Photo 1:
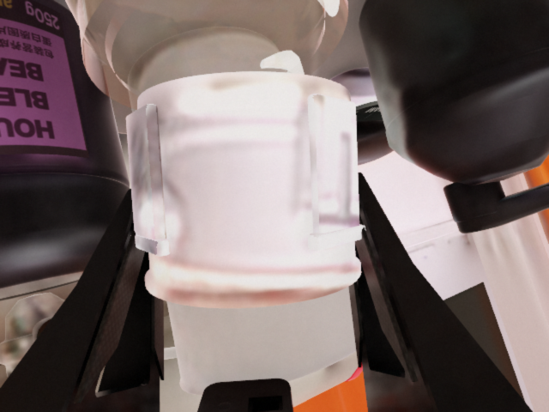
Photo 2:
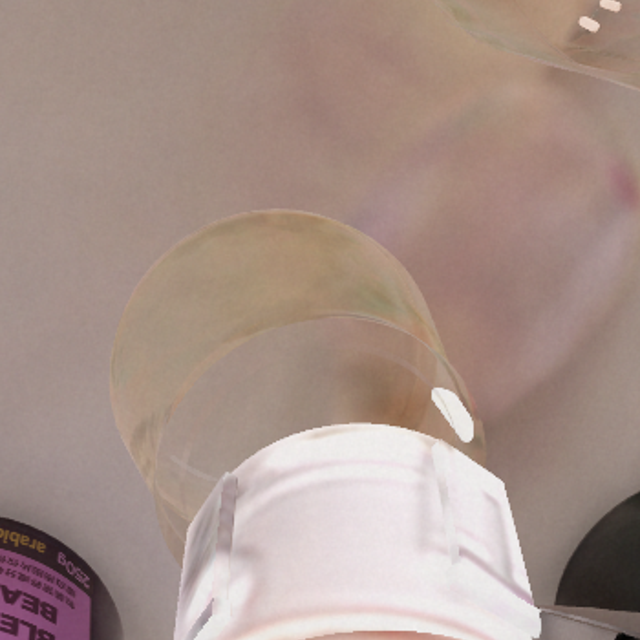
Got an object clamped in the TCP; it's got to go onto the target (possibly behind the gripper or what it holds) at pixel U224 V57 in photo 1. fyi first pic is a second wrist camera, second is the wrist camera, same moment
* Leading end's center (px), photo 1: (246, 103)
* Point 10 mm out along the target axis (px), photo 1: (232, 90)
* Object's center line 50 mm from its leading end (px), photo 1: (254, 262)
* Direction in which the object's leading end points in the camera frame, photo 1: [-0.05, -1.00, -0.07]
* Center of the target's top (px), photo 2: (325, 483)
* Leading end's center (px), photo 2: (355, 544)
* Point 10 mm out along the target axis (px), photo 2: (335, 505)
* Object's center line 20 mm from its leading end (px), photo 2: (359, 618)
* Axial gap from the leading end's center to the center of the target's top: 10 mm
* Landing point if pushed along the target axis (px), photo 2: (344, 521)
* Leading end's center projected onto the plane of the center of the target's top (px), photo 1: (238, 73)

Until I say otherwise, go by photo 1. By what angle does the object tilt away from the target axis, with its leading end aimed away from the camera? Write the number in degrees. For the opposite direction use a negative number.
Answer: -12

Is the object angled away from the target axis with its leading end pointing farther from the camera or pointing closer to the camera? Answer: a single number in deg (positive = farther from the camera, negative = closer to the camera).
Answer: -12

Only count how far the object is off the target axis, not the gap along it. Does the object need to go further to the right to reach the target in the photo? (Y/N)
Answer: N

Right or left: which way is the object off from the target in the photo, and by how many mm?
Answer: Right, 3 mm

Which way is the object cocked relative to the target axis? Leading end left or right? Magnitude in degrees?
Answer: Right, 13°

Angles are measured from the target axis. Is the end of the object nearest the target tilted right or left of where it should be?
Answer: right

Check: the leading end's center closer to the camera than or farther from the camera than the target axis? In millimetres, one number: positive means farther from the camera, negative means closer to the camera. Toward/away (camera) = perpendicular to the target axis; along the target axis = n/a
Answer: +10

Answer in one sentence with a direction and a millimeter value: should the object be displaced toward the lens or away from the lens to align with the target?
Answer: It should be displaced 10 mm toward the lens.
